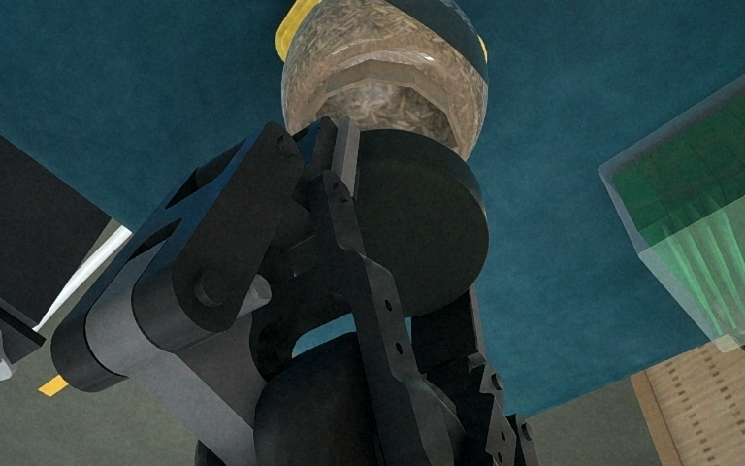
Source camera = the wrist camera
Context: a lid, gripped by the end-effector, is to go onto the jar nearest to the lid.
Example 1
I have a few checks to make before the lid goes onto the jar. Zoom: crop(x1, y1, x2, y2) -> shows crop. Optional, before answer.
crop(280, 0, 570, 290)
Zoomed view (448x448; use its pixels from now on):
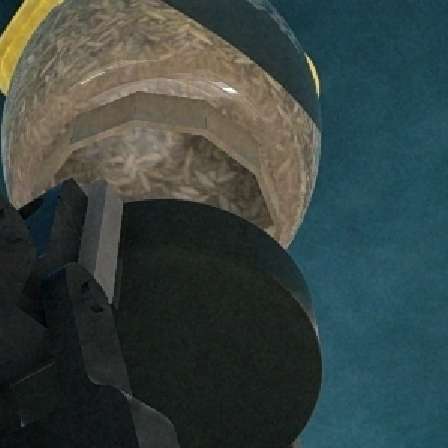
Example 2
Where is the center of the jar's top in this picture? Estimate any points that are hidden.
(153, 241)
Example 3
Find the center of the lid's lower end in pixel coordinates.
(164, 326)
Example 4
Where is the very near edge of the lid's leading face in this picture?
(174, 195)
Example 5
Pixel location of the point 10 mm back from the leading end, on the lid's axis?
(163, 355)
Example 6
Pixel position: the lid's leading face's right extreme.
(311, 336)
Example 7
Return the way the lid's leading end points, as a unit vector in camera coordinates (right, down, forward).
[0.05, -0.62, 0.79]
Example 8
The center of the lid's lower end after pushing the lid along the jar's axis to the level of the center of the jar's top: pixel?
(166, 284)
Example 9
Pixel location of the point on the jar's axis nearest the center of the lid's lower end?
(150, 282)
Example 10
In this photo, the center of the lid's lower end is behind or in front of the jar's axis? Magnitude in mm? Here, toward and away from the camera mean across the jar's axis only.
11.0 mm behind
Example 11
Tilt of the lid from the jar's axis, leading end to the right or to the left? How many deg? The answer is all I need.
0°
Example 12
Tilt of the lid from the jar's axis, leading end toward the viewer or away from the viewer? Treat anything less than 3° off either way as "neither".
neither
